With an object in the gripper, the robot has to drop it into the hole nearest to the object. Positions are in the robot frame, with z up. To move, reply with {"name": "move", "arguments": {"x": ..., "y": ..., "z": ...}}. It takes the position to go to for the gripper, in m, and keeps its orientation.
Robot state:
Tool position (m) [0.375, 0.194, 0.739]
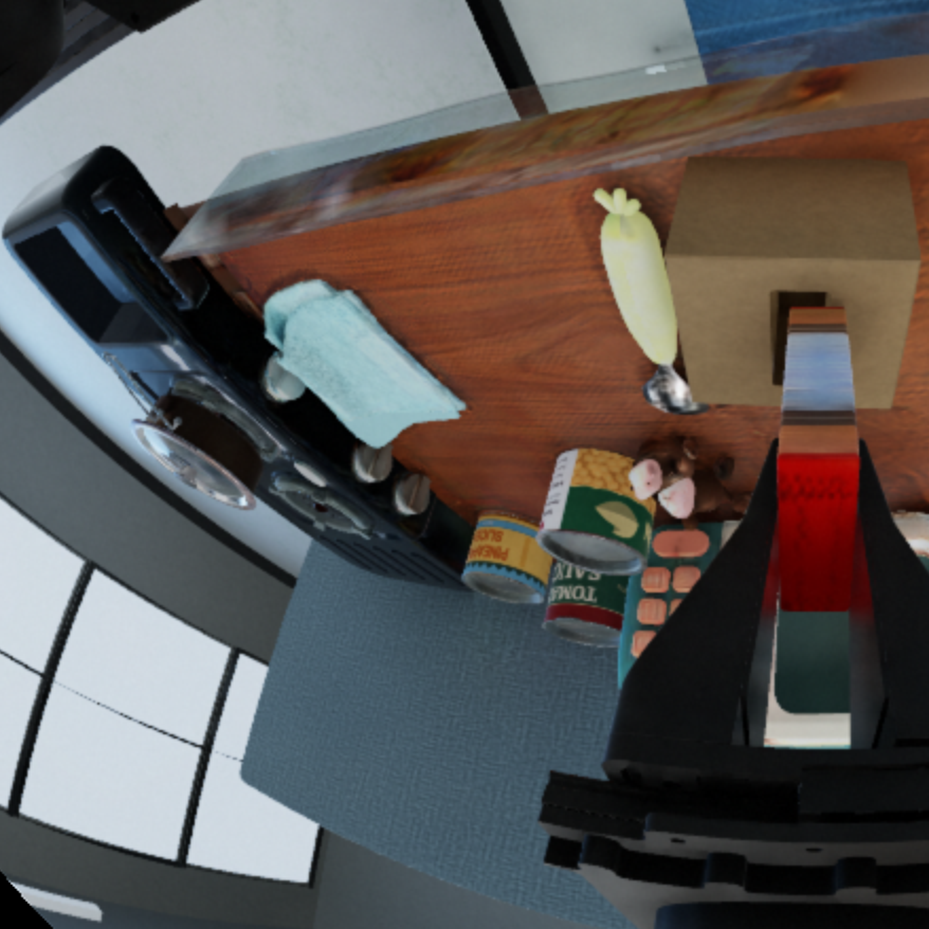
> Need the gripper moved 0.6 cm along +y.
{"name": "move", "arguments": {"x": 0.375, "y": 0.200, "z": 0.739}}

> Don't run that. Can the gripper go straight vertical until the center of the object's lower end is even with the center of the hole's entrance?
{"name": "move", "arguments": {"x": 0.375, "y": 0.194, "z": 0.726}}
